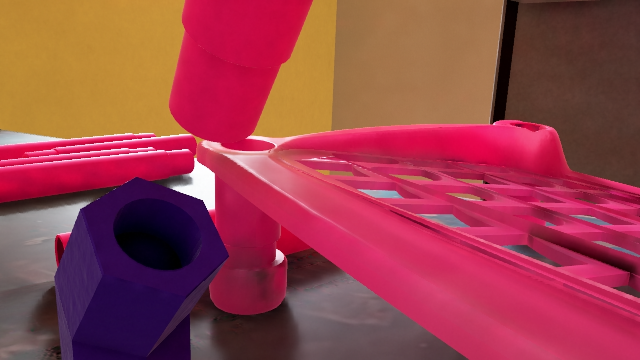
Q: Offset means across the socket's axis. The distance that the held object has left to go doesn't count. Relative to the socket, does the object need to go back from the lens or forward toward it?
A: Forward toward the lens, 14.4 mm.

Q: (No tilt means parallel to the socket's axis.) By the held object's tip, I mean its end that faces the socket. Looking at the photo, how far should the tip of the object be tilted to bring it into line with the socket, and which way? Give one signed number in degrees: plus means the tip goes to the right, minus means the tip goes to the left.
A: -7.9°

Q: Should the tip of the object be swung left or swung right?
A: It should be swung left.

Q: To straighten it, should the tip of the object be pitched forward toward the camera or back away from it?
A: The tip should be pitched forward toward the camera.

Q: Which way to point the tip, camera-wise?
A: Toward the camera.
